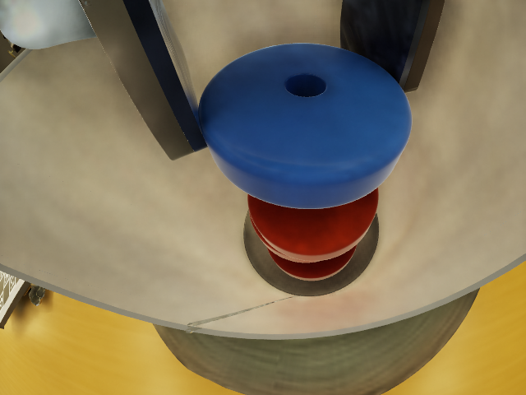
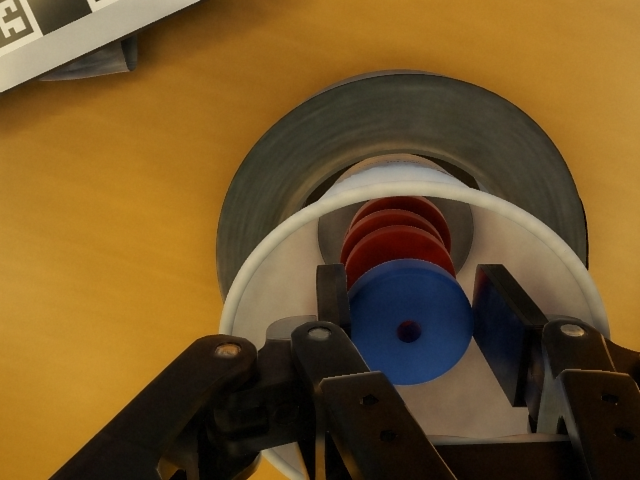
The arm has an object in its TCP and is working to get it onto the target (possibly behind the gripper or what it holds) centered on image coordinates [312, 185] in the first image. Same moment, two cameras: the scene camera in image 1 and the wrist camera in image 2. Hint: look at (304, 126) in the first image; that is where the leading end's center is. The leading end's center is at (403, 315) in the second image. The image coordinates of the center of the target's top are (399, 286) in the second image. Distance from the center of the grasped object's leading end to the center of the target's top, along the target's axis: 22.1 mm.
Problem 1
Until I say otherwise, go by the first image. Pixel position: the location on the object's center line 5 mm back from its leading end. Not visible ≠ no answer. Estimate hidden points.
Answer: (305, 106)
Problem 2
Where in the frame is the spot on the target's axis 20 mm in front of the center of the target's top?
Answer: (306, 135)
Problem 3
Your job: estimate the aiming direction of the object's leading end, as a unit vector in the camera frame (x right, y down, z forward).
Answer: [0.11, 0.48, 0.87]
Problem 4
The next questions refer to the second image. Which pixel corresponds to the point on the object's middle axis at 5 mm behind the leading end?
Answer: (406, 323)
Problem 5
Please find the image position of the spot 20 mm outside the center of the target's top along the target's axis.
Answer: (402, 313)
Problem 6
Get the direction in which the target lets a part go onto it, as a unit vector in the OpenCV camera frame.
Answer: [0.08, -0.32, 0.94]
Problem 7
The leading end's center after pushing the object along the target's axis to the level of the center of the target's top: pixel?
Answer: (400, 285)
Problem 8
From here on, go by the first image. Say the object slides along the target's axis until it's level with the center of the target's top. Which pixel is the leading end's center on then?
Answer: (311, 184)
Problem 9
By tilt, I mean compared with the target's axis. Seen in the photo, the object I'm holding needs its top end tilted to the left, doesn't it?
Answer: Yes
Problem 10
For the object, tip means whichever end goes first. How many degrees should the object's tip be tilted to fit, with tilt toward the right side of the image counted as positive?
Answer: 6°
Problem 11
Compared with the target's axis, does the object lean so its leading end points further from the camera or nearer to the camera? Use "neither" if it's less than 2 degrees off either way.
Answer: neither
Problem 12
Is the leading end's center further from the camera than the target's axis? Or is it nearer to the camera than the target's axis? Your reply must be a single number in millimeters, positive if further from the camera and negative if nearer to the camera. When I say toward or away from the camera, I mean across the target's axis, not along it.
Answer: 0.5
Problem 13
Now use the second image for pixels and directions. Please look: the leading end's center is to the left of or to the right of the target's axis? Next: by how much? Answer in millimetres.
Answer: Right, 0.1 mm
